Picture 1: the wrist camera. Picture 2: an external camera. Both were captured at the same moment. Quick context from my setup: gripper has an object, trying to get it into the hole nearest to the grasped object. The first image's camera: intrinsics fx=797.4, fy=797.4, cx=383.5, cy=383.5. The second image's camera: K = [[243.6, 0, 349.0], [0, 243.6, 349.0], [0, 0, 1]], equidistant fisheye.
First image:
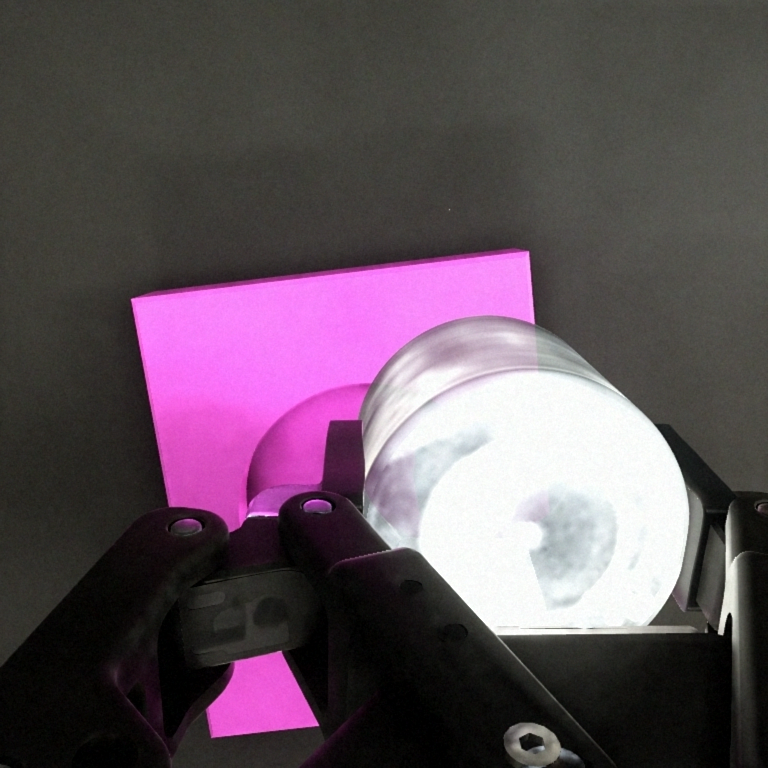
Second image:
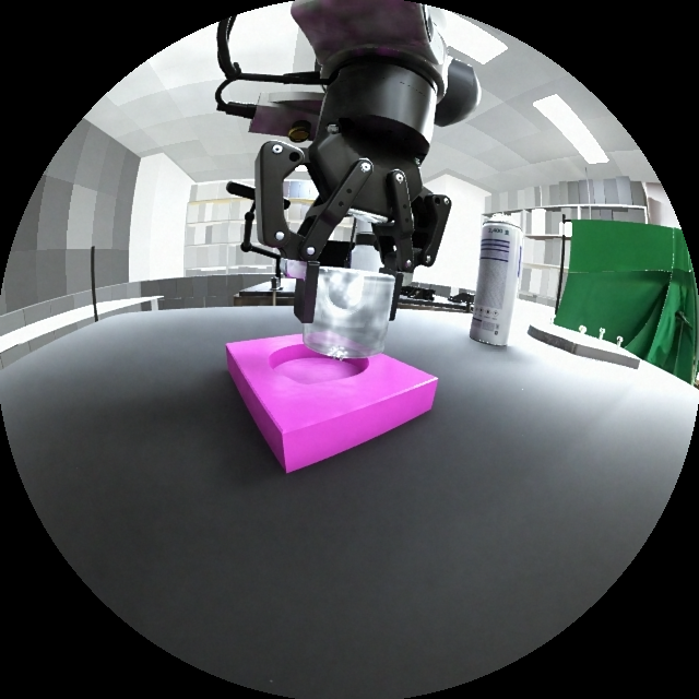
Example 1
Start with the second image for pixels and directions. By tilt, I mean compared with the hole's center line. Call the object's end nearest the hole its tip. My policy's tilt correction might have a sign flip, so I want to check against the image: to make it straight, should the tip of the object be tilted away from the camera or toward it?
The tip should be tilted toward the camera.
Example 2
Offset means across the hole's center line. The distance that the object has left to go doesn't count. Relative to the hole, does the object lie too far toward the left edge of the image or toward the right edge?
It lies too far toward the right edge.
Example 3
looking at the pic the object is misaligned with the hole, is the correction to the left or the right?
to the left
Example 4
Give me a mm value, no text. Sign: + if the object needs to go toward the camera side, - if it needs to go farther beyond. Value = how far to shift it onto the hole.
28.0
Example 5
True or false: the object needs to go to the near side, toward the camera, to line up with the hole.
True
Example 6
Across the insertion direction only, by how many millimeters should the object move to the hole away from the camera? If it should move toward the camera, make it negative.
-28.0 mm
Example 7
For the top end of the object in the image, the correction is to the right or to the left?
left
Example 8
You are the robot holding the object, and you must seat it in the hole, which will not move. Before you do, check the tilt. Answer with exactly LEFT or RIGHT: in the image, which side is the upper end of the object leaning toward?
RIGHT
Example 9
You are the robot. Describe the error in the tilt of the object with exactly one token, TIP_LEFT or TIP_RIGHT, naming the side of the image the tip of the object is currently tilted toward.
TIP_LEFT
